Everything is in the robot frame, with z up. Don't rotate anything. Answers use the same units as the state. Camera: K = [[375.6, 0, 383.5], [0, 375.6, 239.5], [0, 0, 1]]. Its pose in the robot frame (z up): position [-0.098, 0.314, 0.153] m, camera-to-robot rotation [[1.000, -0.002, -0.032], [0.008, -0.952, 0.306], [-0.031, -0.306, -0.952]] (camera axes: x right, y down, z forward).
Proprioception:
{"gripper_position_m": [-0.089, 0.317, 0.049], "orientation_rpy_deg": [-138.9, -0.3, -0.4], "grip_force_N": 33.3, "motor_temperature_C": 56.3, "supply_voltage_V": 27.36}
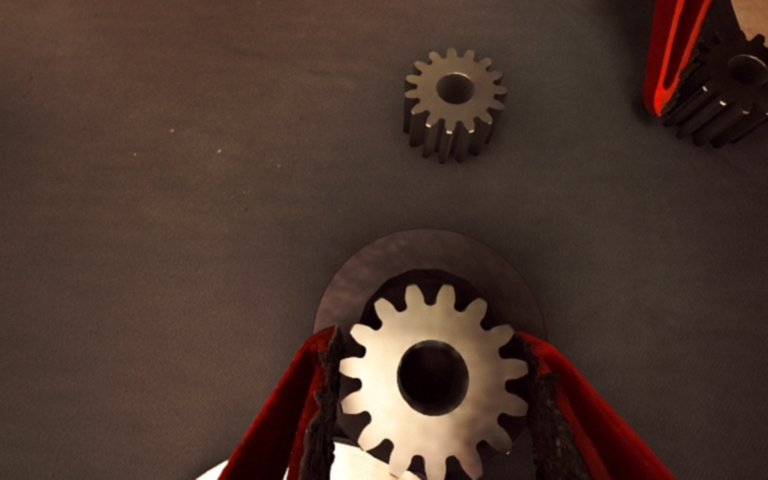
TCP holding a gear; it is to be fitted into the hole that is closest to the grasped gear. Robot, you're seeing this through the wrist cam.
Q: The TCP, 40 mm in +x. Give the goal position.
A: [-0.049, 0.317, 0.049]
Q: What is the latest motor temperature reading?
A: 56.3 C
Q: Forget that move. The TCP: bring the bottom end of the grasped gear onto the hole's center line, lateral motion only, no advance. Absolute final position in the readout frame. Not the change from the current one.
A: [-0.088, 0.327, 0.049]
